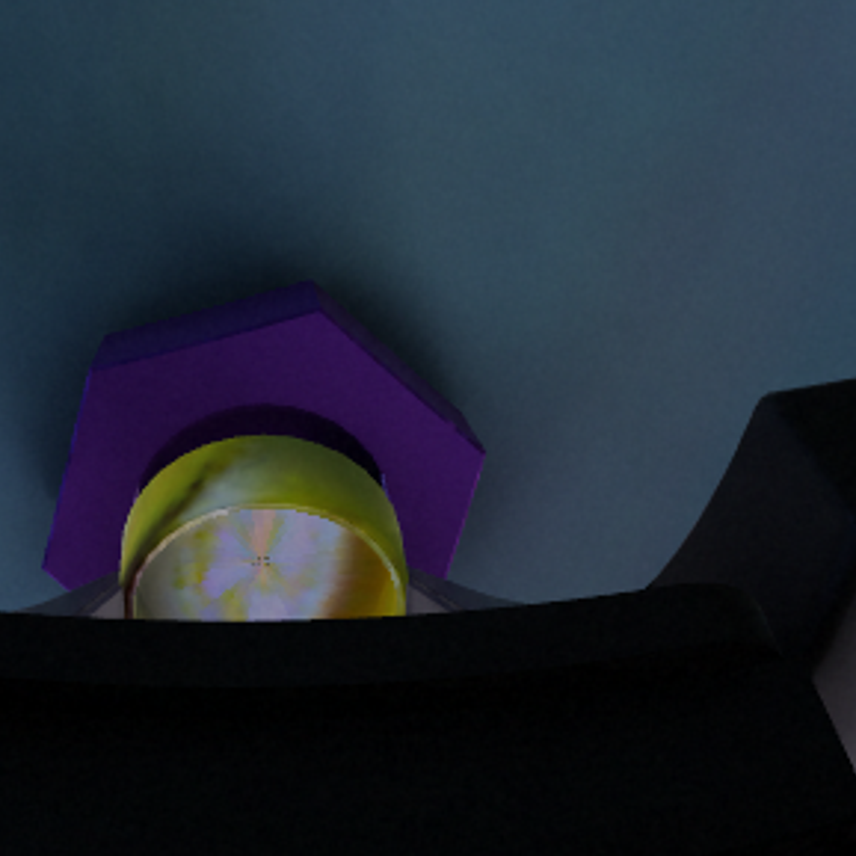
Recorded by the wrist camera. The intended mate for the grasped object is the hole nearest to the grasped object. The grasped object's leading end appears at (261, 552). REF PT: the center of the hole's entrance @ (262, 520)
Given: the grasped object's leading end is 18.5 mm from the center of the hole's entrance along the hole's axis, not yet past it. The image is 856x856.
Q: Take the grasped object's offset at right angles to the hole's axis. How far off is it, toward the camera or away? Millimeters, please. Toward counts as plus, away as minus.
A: +3.2 mm
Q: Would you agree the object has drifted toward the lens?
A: Yes
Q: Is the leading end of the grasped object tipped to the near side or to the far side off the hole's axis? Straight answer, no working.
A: near side
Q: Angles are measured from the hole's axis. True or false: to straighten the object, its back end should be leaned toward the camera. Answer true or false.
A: true
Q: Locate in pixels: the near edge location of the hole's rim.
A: (256, 403)
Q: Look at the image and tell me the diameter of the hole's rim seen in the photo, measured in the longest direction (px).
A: 257 px
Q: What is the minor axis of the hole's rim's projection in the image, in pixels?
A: 222 px
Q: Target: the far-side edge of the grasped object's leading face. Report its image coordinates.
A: (266, 659)
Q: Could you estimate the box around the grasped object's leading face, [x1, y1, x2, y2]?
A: [123, 433, 399, 658]
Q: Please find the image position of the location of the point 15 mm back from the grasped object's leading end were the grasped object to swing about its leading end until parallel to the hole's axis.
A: (263, 600)
